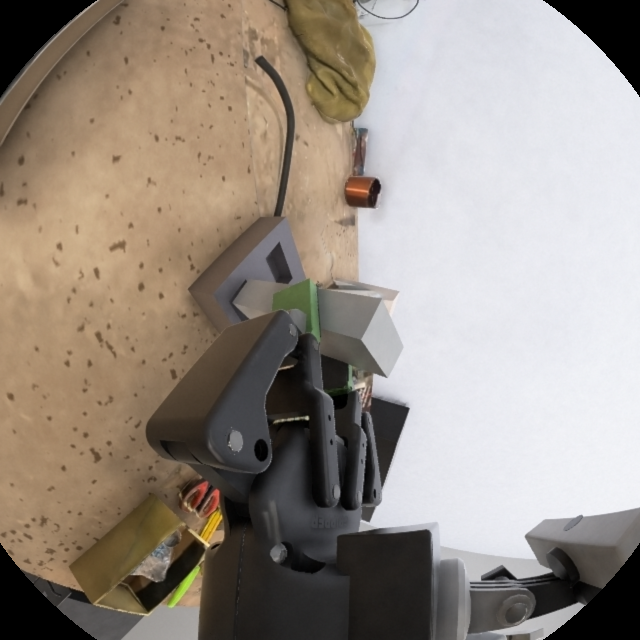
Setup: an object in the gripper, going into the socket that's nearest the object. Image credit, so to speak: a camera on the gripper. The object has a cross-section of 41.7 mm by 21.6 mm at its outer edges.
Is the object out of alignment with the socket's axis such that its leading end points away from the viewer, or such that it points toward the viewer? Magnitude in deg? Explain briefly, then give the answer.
If it were straight, the object would be seen about 51° from end-on
It's seen about 35° from end-on
Its back end leans 51 - 35 = 16° toward the viewer, so its leading end points away from the viewer
=> Away, 16 deg
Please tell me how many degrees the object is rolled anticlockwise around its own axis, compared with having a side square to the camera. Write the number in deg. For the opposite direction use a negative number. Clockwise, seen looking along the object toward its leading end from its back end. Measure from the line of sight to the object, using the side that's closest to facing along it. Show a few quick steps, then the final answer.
Across its leading end, its midline runs from (248, 319) to (265, 297)
Square to the camera, that would run from (253, 321) to (260, 294)
So it's rolled about 26° clockwise
=> -26
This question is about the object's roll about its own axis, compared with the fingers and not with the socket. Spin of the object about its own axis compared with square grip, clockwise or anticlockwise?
Anticlockwise
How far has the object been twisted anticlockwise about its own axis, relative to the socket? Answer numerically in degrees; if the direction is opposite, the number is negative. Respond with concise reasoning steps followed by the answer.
Across its leading end, its midline runs from (248, 319) to (265, 297)
Matched to the socket, that would run from (247, 317) to (266, 298)
So it's rolled about 8° anticlockwise
=> +8
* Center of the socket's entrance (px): (248, 309)
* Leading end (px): (257, 308)
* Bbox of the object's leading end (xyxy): [231, 279, 280, 334]
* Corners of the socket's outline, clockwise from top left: (245, 279), (265, 316), (250, 336), (227, 300)
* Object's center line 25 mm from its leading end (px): (276, 313)
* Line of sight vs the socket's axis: 49 deg
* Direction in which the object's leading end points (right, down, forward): [-0.72, -0.19, 0.67]
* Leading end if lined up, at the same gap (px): (258, 311)
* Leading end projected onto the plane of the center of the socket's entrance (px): (246, 305)
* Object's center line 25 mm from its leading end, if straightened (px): (283, 314)
